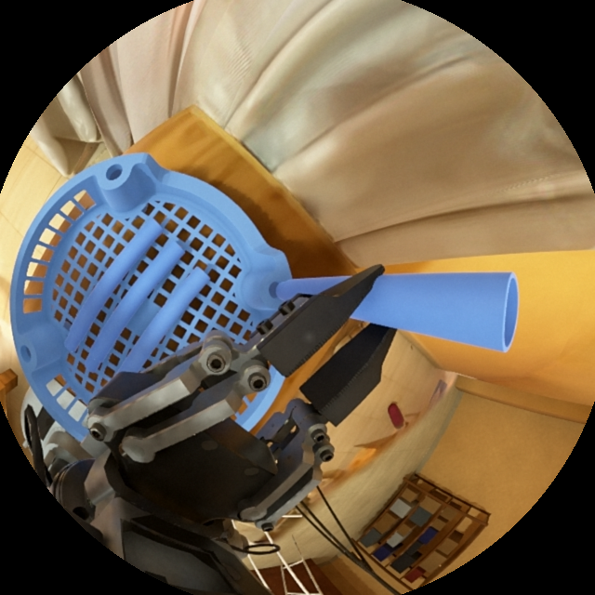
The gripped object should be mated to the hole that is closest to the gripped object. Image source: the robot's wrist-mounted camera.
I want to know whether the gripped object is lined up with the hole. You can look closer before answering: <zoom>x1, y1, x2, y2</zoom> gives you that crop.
<zoom>260, 250, 360, 350</zoom>
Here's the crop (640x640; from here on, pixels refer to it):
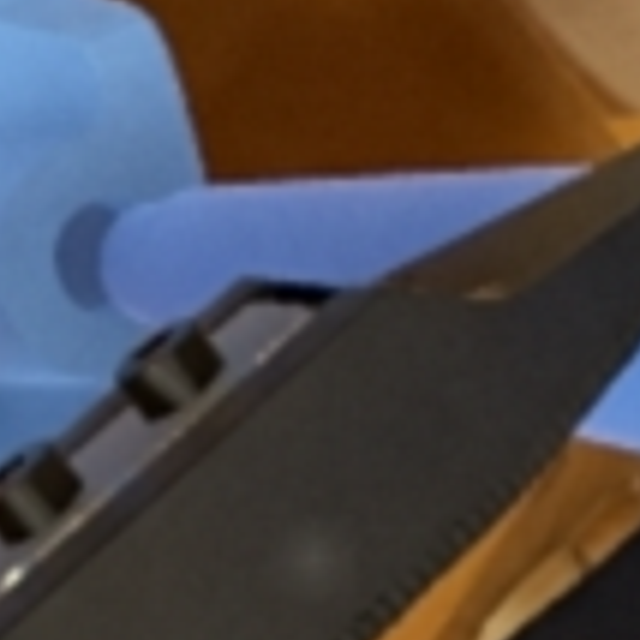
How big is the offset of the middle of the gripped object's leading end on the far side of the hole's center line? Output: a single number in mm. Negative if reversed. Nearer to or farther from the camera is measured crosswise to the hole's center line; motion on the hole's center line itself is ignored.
1.7
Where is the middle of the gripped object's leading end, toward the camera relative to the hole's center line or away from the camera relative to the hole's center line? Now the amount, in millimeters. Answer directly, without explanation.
1.7 mm away
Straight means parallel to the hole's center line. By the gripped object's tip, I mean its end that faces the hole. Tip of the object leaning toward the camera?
No
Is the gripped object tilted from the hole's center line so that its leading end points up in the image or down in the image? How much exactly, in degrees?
0 deg
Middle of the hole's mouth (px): (111, 257)
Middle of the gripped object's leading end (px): (155, 262)
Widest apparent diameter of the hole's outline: 119 px
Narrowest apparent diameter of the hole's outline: 109 px
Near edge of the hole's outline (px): (54, 253)
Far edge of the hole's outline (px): (165, 260)
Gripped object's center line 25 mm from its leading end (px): (215, 267)
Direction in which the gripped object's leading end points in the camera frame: [-0.37, -0.06, 0.93]
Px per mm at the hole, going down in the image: 6.4
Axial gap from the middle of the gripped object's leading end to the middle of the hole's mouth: 13.4 mm
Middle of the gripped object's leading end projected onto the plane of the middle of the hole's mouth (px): (121, 260)
